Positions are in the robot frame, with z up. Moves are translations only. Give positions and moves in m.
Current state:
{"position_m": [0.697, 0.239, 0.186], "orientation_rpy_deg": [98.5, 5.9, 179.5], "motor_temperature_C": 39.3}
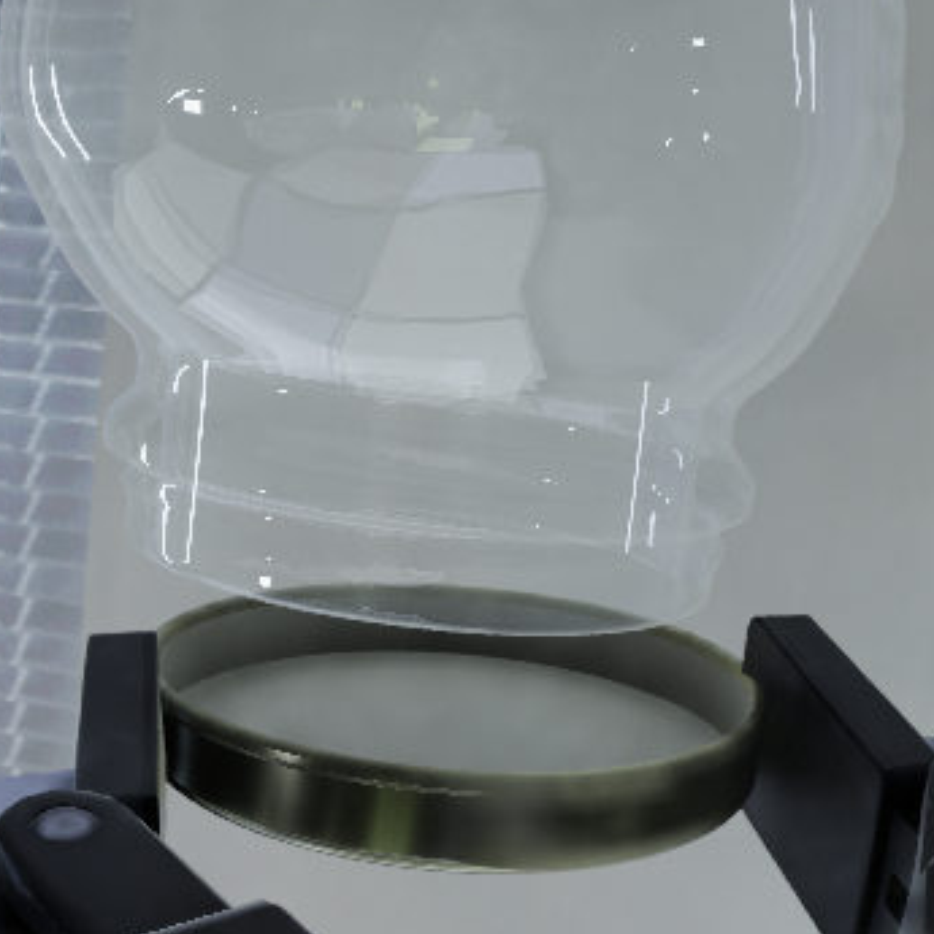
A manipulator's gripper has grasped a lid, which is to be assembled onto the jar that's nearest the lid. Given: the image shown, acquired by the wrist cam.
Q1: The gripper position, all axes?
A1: [0.697, 0.239, 0.186]
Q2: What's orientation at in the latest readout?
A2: [98.5, 5.9, 179.5]
